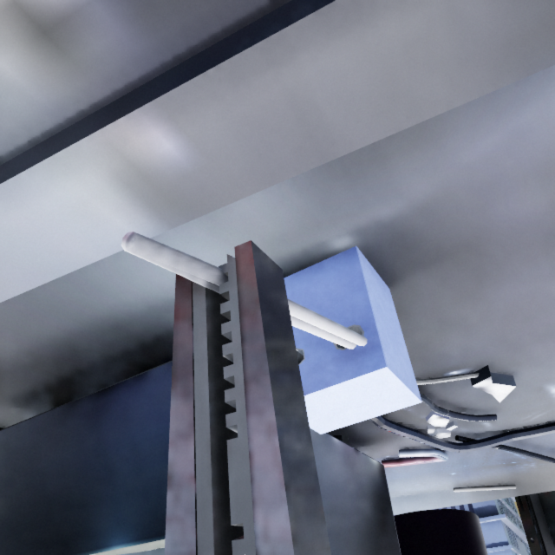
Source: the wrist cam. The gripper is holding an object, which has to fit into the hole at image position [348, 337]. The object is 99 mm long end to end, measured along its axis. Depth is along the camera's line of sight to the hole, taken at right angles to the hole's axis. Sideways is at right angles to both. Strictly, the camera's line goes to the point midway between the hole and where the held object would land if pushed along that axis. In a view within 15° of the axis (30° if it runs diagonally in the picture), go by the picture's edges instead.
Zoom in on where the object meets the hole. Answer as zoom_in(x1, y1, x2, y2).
zoom_in(290, 240, 450, 400)
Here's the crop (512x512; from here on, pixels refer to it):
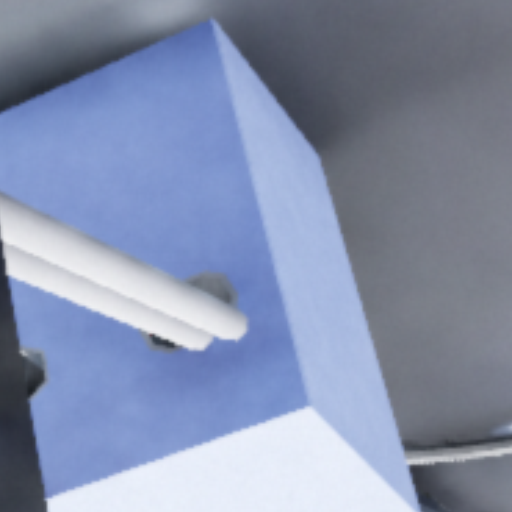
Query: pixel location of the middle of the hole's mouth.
[187, 311]
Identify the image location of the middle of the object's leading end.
[217, 330]
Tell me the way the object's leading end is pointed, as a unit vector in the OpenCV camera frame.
[0.47, 0.26, 0.84]
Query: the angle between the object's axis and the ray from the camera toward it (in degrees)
22
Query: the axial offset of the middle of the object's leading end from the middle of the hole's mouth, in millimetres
7.2
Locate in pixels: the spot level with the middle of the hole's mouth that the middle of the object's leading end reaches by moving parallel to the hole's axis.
[246, 358]
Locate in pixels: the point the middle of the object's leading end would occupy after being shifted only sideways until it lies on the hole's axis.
[157, 282]
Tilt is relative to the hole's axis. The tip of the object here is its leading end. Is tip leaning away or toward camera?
away
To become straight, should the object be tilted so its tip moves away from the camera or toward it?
It should be tilted so its tip moves toward the camera.
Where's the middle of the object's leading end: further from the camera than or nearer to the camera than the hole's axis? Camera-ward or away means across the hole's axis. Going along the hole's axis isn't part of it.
Nearer
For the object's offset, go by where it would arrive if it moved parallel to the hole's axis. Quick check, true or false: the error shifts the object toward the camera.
True
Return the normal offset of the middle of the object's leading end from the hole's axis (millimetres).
8.9
